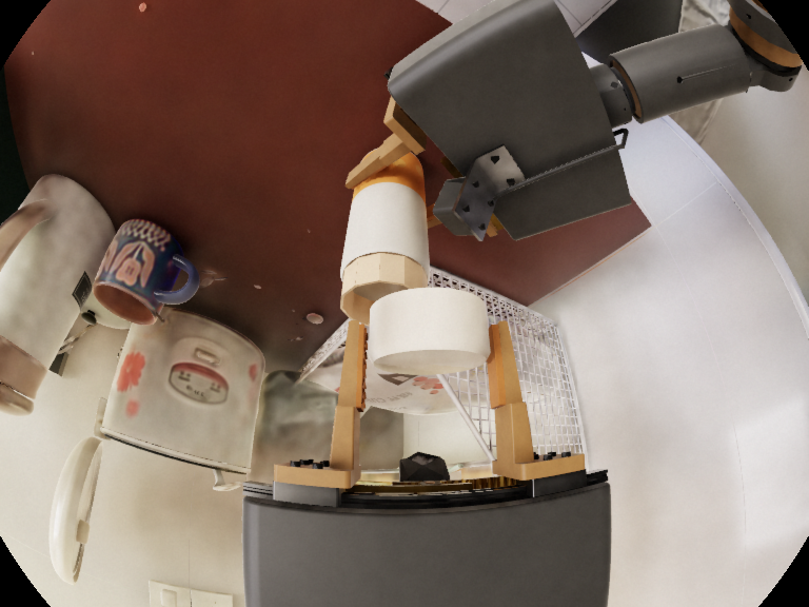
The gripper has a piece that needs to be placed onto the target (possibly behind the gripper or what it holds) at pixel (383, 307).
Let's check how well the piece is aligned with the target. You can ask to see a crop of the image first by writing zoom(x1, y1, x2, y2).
zoom(320, 100, 640, 420)
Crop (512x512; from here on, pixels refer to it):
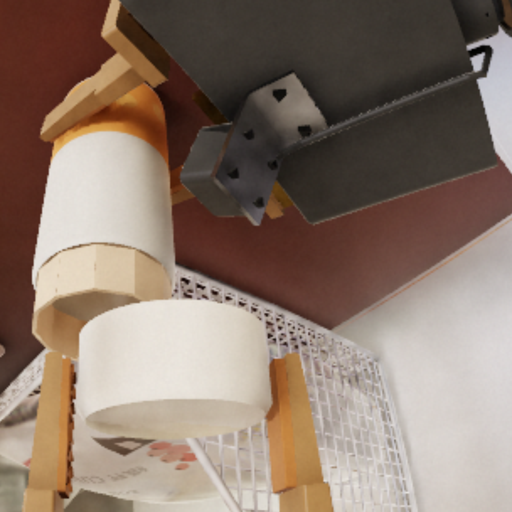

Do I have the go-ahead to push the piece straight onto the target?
Not yet. Tilt the piece's rear end 9 deg towards the camera, pivoting on its leading end. Move the piece 21.5 mm left and 23.9 mm away from the camera. Then guide it straight on.
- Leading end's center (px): (172, 340)
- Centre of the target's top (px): (101, 330)
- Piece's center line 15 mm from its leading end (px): (174, 392)
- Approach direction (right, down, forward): [0.00, -0.84, 0.54]
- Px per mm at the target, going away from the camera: 1.6
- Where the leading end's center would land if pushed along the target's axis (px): (170, 288)
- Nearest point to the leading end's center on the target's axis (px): (99, 378)
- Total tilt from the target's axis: 9 deg
